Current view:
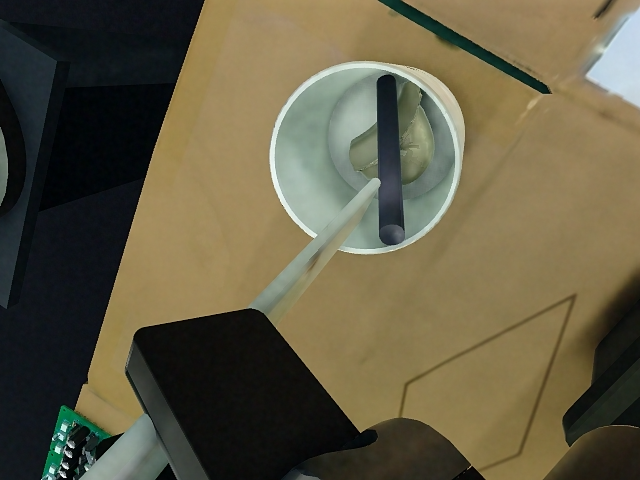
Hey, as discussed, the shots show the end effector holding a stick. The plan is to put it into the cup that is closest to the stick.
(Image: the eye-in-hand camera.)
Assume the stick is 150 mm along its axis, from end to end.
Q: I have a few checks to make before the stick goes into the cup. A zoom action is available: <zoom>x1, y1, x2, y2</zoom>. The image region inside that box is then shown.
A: <zoom>230, 20, 590, 380</zoom>
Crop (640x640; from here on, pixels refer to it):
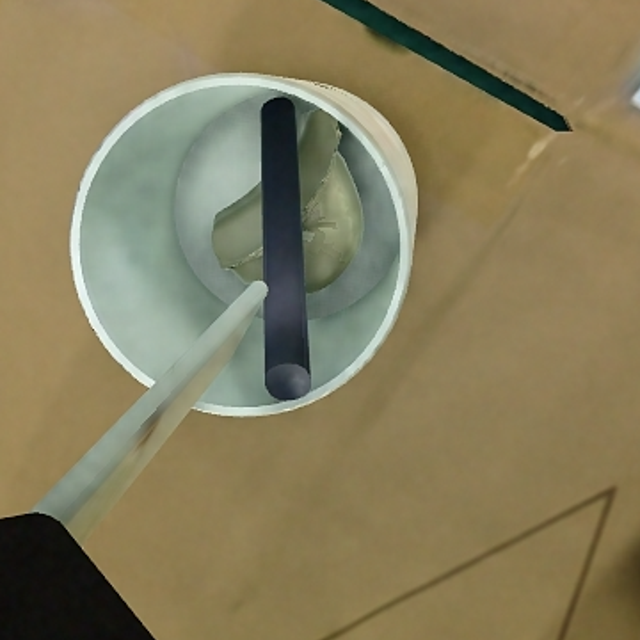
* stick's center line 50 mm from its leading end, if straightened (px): (175, 399)
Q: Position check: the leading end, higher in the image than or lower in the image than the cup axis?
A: lower
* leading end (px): (240, 322)
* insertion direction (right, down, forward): [0.30, -0.32, 0.90]
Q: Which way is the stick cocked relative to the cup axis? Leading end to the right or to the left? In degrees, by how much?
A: right, 1 deg
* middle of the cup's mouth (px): (229, 255)
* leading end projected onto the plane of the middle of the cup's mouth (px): (259, 300)
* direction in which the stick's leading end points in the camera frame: [0.31, -0.33, 0.89]
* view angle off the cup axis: 17 deg
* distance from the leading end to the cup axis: 13 mm
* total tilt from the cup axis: 1 deg
